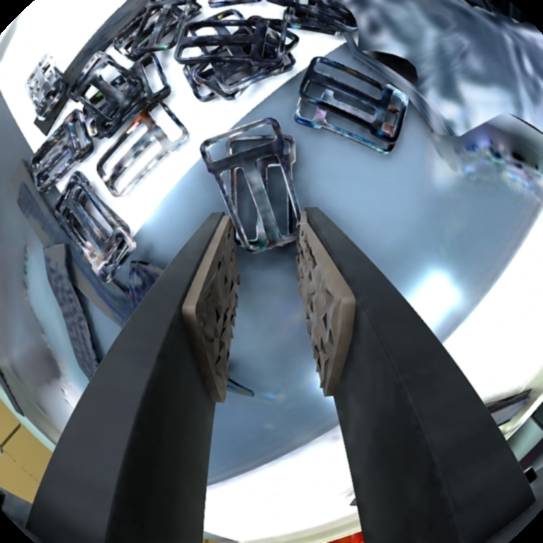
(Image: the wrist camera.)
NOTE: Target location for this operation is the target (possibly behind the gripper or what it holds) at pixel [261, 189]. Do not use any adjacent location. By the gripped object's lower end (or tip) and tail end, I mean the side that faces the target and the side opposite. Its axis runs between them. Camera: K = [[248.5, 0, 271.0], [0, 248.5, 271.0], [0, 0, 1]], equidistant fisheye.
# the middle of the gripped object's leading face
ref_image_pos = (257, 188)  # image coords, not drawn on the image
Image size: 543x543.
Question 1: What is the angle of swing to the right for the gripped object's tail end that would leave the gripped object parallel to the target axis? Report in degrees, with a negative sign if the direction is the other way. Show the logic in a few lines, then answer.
Lower end at (257, 188)
10 mm back along its center line: (257, 195)
If it were straight, that would be at (255, 185)
The difference has a component of 1.6 px to the right
At about 4.17 px/mm, that's 1.6 / 4.17 = 0.4 mm
Its tail end leans asin(0.4 / 10) = 2° that way, so its lower end points to the left
Answer: -2
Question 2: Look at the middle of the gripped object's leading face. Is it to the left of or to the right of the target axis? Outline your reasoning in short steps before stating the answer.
Lower end at (257, 188), target at (261, 189)
Gap along the axis ≈ 7.2 mm
Pushed straight on, it lands at (259, 190)
Its miss has a component of 2.2 px to the left
Scale that way ≈ 3.26 px/mm
Offset = 2.2 / 3.26 = 0.7 mm
Answer: Left
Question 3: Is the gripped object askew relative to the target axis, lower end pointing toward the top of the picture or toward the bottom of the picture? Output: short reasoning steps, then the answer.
Lower end at (257, 188)
10 mm back along its center line: (257, 195)
If it were straight, that would be at (255, 185)
The difference has a component of 10.5 px toward the bottom of the picture
At about 4.1 px/mm, that's 10.5 / 4.1 = 2.6 mm
Its tail end leans asin(2.6 / 10) = 15° that way, so its lower end points toward the top of the picture
Answer: Up
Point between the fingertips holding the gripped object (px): (266, 250)
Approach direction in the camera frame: [0.00, -0.25, 0.97]
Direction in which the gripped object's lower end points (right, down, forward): [-0.04, -0.49, 0.87]
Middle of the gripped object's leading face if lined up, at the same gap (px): (260, 187)
